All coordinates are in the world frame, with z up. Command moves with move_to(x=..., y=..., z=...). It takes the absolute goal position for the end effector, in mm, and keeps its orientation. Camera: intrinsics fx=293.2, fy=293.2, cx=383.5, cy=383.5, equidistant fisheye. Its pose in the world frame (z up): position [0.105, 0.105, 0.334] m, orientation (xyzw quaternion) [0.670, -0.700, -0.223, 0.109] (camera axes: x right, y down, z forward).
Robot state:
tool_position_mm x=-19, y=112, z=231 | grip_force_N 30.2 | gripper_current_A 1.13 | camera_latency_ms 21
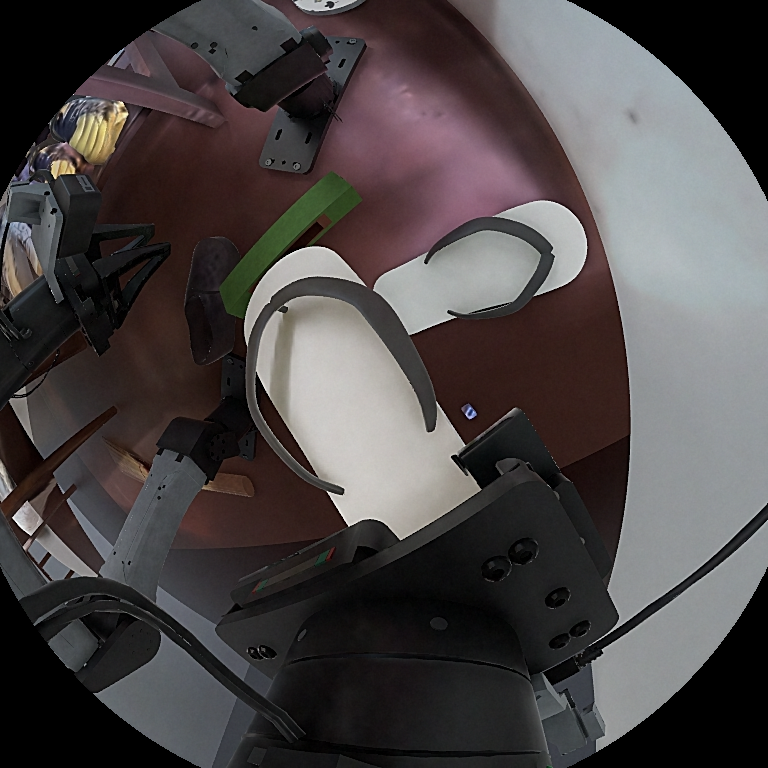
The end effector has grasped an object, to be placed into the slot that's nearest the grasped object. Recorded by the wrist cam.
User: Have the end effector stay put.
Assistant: move_to(x=-19, y=112, z=231)
